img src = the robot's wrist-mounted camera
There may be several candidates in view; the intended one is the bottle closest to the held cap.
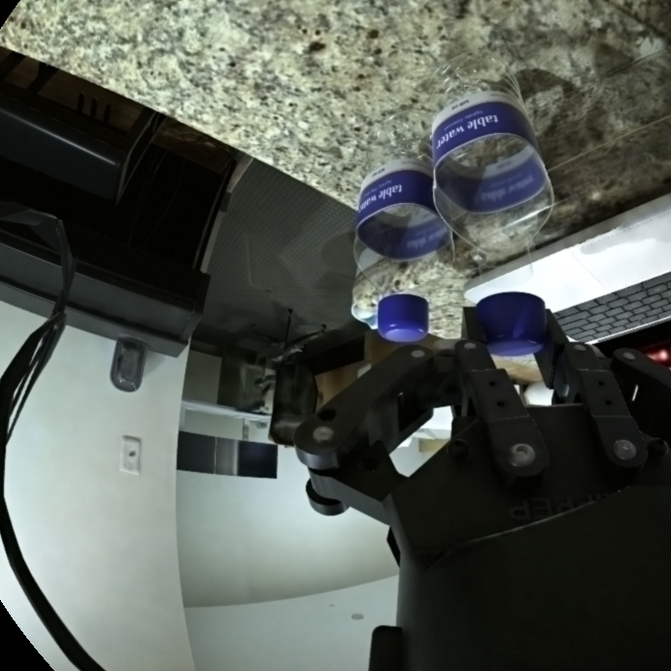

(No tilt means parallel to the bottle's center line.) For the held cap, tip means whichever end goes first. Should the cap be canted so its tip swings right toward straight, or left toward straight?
Left

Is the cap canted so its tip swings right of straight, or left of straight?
Right

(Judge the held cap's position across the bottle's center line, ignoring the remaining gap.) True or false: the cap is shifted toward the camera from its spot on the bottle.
True
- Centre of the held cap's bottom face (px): [510, 306]
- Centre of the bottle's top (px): [506, 276]
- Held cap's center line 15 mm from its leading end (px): [511, 338]
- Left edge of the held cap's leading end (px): [476, 308]
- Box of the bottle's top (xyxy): [480, 262, 532, 288]
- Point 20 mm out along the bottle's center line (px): [511, 315]
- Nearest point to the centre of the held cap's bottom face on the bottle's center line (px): [510, 308]
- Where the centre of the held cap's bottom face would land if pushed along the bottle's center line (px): [506, 274]
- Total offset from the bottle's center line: 2 mm
